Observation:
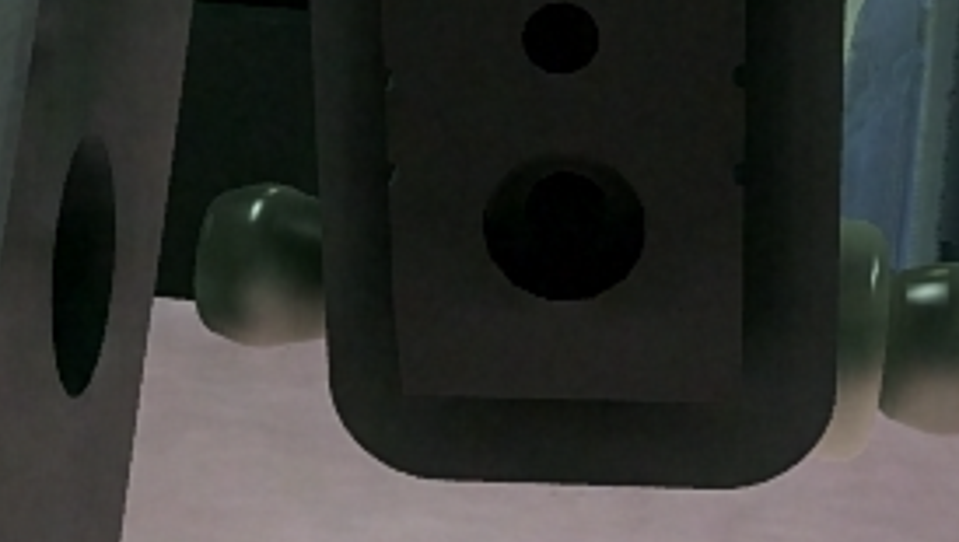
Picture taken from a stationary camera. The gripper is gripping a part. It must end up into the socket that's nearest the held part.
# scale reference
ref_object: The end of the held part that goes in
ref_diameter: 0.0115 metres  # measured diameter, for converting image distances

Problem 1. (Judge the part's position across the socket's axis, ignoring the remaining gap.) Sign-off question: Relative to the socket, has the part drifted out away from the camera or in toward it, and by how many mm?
Out away from the camera, 1.8 mm
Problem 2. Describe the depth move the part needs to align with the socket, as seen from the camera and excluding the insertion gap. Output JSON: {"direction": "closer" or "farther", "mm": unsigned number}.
{"direction": "closer", "mm": 1.8}
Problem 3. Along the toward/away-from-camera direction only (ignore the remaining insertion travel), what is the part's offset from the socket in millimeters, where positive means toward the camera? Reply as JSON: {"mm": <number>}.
{"mm": -1.8}
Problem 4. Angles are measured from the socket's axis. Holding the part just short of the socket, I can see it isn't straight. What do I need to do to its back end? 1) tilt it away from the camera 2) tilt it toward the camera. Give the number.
2
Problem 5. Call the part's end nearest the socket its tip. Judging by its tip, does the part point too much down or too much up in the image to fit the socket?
up
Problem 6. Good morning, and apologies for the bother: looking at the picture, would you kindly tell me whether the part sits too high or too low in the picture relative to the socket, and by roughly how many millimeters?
Too high, by 0.6 mm
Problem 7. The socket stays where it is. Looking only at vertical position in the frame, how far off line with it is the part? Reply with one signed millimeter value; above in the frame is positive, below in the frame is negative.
+0.6 mm
